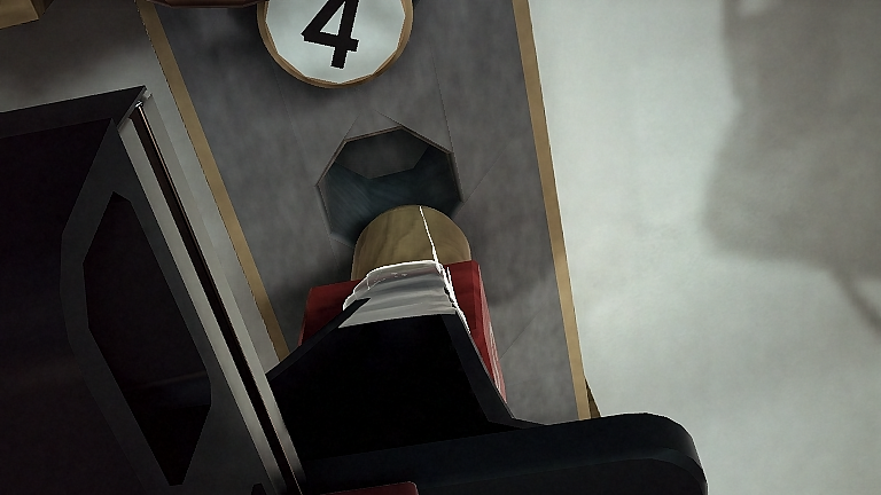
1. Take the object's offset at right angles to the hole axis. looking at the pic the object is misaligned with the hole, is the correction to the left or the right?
to the left

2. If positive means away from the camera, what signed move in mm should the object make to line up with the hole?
-12 mm

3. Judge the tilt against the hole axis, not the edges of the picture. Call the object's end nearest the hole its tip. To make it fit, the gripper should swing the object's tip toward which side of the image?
Left

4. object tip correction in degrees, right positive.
-6.8

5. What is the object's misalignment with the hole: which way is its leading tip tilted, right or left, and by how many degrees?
Right, 6.8 degrees
